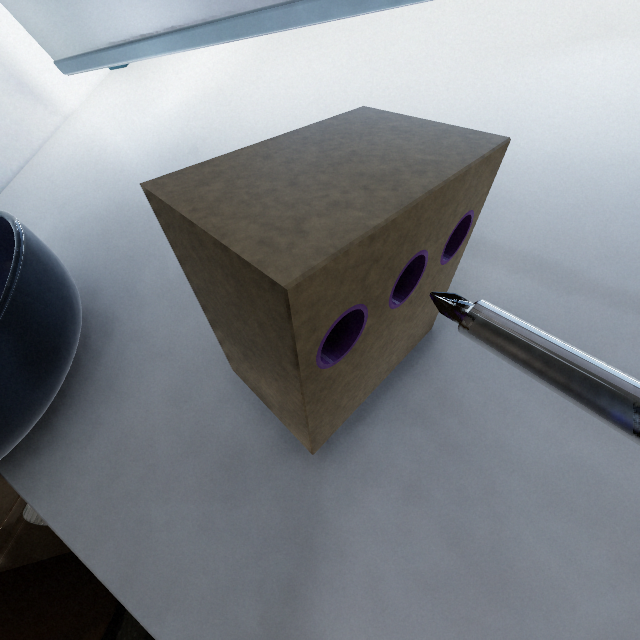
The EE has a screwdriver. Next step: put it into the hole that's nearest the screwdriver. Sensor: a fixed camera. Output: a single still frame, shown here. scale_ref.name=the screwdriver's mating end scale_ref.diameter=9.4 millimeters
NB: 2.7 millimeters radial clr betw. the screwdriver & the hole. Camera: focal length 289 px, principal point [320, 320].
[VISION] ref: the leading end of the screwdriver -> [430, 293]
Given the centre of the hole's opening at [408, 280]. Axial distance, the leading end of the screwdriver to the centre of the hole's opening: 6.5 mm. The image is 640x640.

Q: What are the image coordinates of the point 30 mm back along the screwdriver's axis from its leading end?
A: [557, 365]
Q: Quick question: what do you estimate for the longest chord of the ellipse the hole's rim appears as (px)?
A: 58 px
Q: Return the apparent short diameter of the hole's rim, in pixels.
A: 18 px
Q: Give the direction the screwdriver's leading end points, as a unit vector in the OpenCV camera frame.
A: [-0.60, -0.53, 0.60]
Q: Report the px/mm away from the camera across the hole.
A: 1.2
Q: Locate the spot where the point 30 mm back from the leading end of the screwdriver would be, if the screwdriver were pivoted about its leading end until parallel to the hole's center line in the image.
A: [558, 361]
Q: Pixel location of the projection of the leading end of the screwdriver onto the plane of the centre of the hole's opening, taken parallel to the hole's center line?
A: [409, 282]
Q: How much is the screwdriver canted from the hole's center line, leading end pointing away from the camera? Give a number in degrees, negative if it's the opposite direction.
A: 9.1
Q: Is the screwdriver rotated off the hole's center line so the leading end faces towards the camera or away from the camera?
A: Away
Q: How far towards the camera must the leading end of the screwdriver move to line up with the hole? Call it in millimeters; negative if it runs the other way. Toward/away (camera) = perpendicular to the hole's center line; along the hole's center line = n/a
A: 0.9
